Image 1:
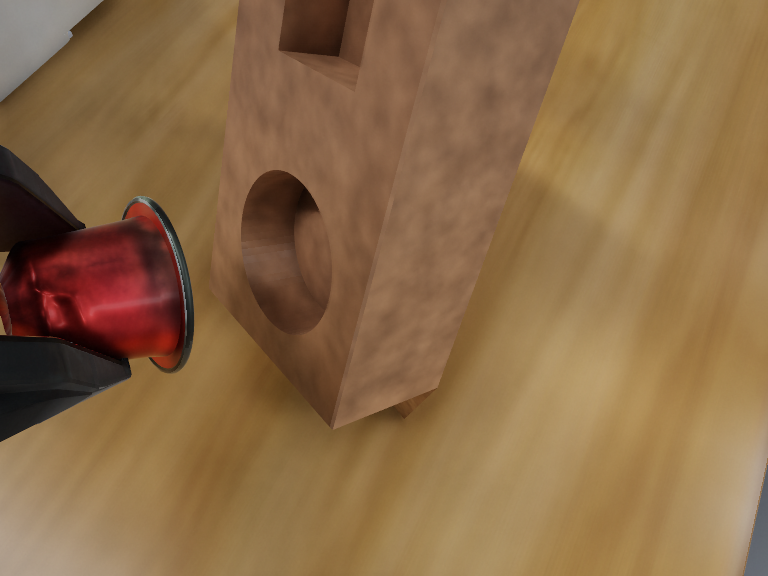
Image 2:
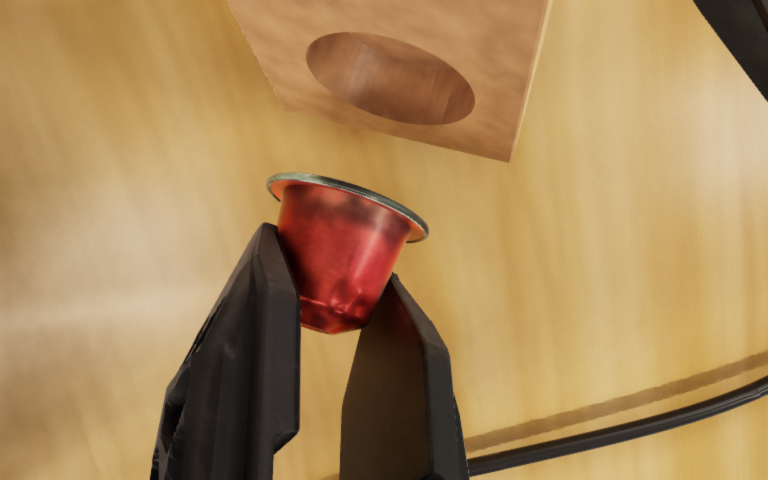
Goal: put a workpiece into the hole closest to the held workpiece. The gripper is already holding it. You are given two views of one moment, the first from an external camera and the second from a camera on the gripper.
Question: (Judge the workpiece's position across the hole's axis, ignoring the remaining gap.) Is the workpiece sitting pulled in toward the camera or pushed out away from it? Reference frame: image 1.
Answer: Pushed out away from the camera, 3 mm.
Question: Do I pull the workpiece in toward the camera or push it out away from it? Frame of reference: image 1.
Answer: Pull it in toward the camera, 3 mm.
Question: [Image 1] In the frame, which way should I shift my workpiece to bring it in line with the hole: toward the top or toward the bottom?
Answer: top
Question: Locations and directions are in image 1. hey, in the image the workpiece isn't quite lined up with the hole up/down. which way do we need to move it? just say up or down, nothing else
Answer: up
